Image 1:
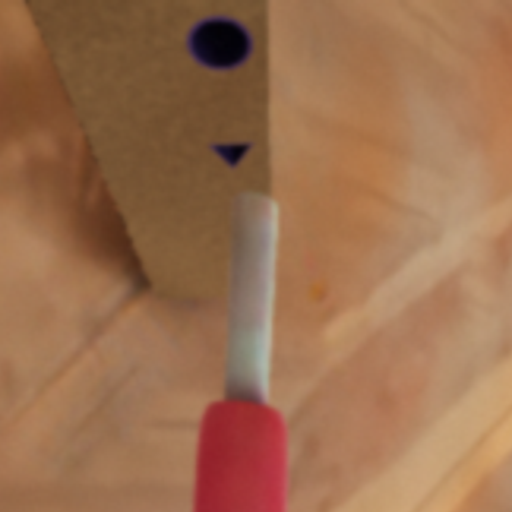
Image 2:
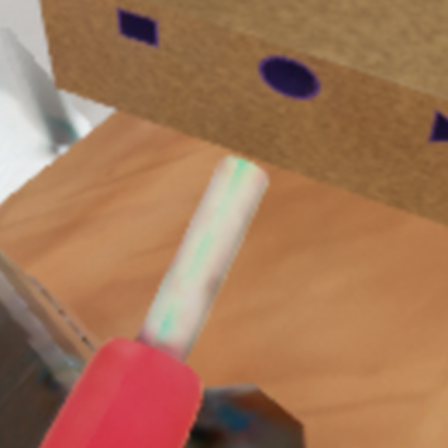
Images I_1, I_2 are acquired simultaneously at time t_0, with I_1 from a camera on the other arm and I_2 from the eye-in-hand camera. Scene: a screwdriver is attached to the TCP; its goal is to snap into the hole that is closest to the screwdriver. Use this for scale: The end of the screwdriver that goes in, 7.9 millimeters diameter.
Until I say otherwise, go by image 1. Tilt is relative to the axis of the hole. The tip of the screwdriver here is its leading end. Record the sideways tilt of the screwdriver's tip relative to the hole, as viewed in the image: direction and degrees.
Right, 8°

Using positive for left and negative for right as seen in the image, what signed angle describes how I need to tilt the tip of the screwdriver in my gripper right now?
8°

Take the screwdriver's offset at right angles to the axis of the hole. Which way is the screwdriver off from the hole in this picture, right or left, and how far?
Right, 3.7 mm
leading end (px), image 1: (254, 204)
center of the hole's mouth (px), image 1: (220, 44)
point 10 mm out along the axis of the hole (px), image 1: (226, 124)
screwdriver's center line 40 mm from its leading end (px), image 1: (242, 464)
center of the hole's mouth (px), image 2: (289, 78)
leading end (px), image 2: (245, 169)
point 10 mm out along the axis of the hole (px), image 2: (265, 127)
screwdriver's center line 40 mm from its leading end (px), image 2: (125, 417)
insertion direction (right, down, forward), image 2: [0.46, -0.73, 0.50]
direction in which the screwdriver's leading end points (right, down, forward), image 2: [0.45, -0.80, 0.39]
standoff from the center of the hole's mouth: 20.4 mm
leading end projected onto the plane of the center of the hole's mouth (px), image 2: (295, 65)
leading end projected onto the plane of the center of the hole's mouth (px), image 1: (244, 48)
